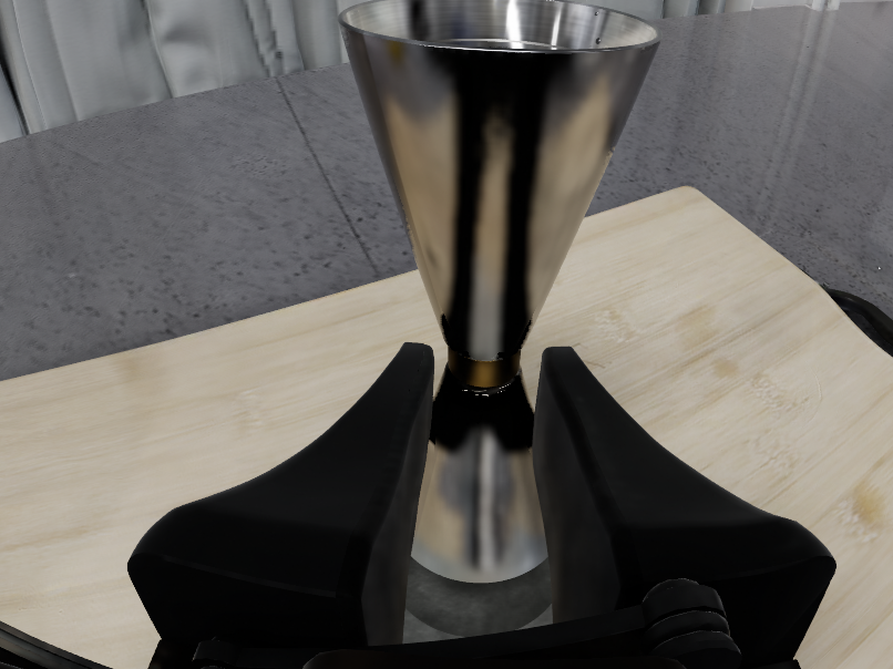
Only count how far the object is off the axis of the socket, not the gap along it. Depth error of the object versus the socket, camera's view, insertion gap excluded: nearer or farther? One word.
farther
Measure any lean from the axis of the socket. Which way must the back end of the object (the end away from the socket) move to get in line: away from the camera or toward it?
Toward it
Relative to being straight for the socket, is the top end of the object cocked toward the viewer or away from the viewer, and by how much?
Away from the viewer, 8.6°
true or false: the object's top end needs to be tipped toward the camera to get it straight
true
